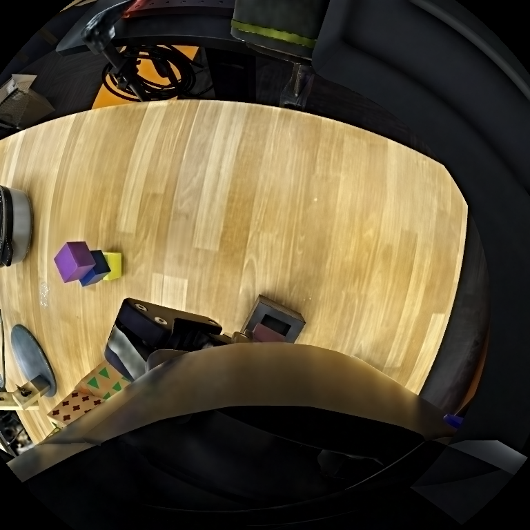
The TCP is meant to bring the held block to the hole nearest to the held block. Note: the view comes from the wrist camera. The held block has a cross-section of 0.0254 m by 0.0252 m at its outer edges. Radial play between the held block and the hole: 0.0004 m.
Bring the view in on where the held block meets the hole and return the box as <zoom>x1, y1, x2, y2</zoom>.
<zoom>210, 280, 310, 380</zoom>
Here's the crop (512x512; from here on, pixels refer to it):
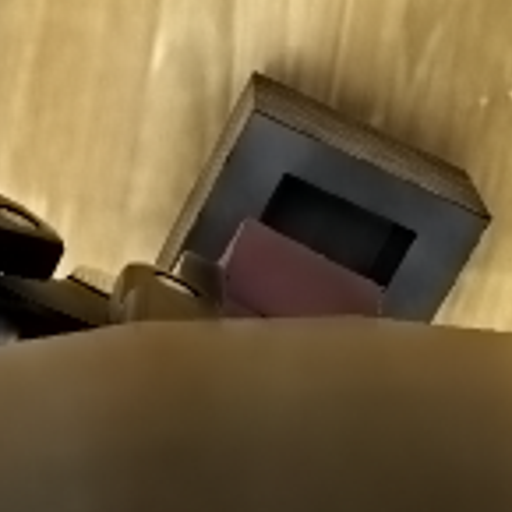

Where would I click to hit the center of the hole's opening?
(318, 264)

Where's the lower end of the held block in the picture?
(280, 307)

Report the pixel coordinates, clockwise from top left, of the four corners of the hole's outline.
(284, 171), (418, 232), (349, 351), (218, 294)

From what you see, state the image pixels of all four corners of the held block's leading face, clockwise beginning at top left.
(247, 214), (384, 286), (310, 393), (180, 325)

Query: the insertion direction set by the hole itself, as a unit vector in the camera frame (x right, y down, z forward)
[-0.02, -0.11, 0.99]

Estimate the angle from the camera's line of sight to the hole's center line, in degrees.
24°

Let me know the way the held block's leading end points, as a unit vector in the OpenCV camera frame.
[0.14, -0.19, 0.97]

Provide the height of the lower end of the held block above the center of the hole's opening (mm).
12.5 mm

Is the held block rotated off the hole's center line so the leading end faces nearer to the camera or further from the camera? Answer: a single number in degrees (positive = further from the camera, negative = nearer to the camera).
-4

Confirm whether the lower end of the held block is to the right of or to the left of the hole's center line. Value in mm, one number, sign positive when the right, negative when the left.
-7.1

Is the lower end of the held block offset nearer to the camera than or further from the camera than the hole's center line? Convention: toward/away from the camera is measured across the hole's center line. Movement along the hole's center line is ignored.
Further
